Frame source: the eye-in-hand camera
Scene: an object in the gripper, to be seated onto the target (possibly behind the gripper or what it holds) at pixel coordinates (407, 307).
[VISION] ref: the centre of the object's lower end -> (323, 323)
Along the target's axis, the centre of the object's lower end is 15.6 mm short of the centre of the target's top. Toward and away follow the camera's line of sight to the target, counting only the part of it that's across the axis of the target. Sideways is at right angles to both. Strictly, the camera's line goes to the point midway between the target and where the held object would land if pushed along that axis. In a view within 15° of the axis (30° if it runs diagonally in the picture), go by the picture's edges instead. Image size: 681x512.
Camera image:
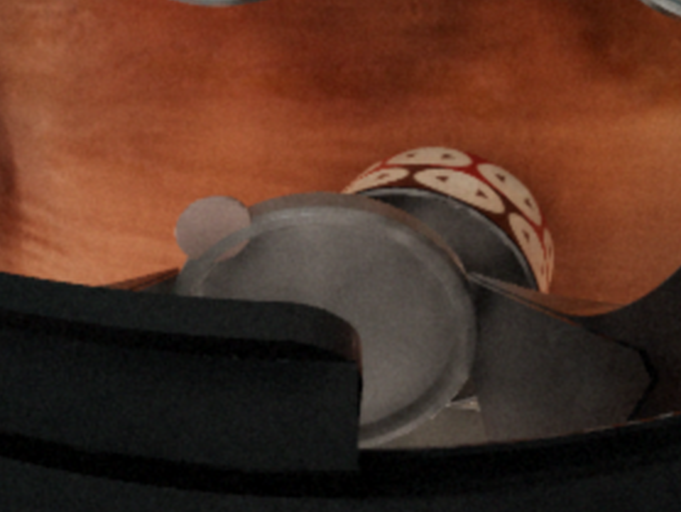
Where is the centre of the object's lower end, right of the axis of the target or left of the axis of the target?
left
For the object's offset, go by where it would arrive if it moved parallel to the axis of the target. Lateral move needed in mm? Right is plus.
13.7 mm
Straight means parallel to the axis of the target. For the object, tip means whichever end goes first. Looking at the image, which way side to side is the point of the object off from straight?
Left
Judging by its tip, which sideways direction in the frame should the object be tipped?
Right
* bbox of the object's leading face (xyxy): [174, 190, 473, 428]
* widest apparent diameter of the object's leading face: 300 px
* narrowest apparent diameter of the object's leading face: 237 px
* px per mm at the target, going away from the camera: 3.4
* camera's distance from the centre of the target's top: 16.6 cm
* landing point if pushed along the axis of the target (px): (348, 292)
